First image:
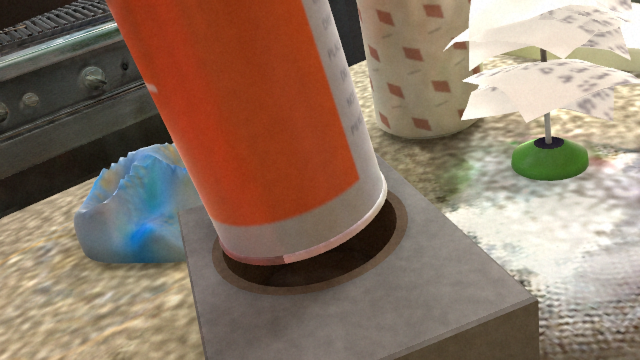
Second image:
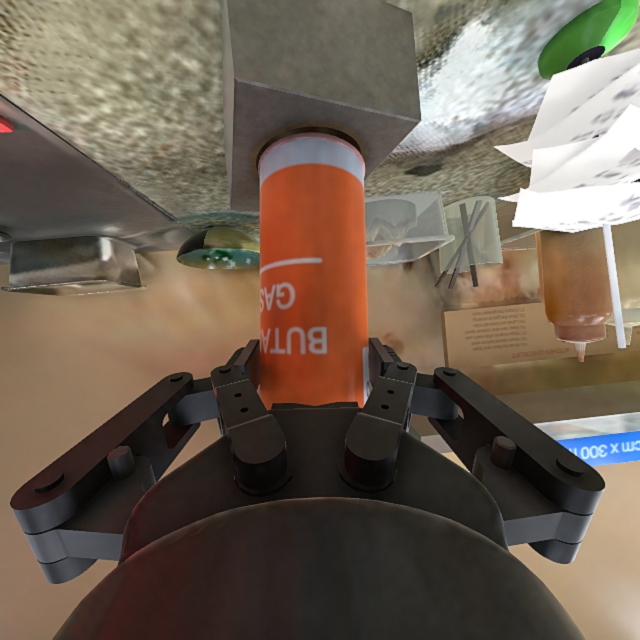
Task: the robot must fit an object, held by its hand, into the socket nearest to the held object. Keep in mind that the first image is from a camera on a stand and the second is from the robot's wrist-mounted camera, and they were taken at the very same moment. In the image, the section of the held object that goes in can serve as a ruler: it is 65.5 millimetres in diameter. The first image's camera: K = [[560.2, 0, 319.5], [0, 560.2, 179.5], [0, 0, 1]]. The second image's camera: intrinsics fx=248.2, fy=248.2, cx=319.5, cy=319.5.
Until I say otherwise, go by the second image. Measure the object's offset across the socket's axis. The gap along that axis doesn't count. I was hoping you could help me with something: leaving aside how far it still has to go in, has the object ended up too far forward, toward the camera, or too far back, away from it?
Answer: forward
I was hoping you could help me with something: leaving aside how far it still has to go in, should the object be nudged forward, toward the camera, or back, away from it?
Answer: back
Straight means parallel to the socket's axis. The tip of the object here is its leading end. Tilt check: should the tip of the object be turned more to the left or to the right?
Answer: left
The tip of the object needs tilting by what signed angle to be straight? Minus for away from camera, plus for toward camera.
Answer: +5°
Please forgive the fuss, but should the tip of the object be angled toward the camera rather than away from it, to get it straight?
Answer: Yes
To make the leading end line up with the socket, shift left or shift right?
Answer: Left
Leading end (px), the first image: [302, 210]
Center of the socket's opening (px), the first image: [308, 228]
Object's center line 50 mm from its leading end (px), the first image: [255, 88]
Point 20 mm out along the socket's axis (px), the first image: [297, 183]
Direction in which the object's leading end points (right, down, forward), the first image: [0.31, 0.84, 0.44]
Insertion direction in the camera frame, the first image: [0.20, 0.86, 0.47]
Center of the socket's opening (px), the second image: [309, 166]
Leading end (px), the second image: [312, 173]
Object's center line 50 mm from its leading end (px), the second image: [313, 252]
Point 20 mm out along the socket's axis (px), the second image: [312, 197]
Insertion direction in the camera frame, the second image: [-0.09, -1.00, -0.02]
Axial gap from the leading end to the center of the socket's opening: 6.5 mm
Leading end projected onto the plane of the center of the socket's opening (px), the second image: [311, 163]
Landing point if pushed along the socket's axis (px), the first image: [306, 224]
